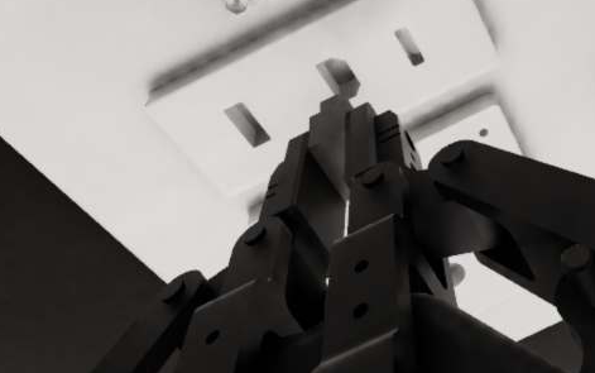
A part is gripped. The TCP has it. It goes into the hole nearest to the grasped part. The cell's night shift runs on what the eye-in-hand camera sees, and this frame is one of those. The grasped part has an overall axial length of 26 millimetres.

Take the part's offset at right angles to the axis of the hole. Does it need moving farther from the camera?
Yes.

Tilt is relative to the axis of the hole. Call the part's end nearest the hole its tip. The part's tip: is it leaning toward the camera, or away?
away
